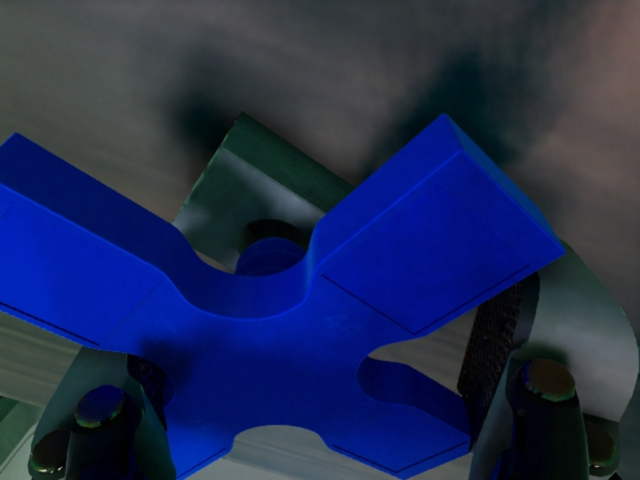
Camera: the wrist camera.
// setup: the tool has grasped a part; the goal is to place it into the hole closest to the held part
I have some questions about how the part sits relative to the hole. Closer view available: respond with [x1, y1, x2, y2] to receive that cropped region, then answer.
[100, 180, 400, 480]
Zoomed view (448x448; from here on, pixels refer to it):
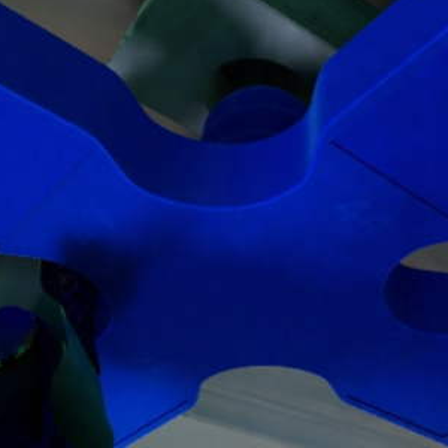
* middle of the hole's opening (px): [259, 103]
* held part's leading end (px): [264, 115]
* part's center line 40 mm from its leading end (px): [246, 297]
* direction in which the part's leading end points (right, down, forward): [-0.01, -0.65, 0.76]
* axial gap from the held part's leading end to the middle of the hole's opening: 4.4 mm
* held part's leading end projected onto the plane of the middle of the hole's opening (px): [268, 101]
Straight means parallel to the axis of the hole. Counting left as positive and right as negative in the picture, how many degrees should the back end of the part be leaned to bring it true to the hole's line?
7°
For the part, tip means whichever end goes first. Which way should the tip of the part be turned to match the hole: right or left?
Right
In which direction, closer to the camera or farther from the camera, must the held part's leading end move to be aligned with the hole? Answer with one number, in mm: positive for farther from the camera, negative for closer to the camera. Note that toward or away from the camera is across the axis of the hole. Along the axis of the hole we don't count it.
+1.1
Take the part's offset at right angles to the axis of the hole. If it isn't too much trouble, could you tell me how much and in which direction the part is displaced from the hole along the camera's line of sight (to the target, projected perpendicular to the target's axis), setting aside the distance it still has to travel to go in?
1.1 mm toward the camera
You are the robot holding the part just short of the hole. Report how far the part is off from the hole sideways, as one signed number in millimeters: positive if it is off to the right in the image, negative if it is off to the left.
+1.5 mm
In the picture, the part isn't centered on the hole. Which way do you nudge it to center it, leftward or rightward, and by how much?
Leftward, 1.5 mm
